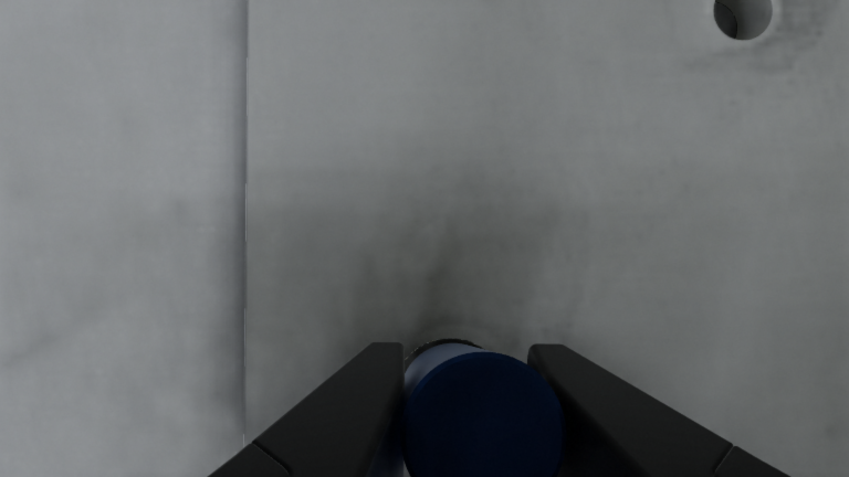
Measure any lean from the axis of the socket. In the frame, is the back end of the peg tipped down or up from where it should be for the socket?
up

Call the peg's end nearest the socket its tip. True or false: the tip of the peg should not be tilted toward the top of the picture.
False
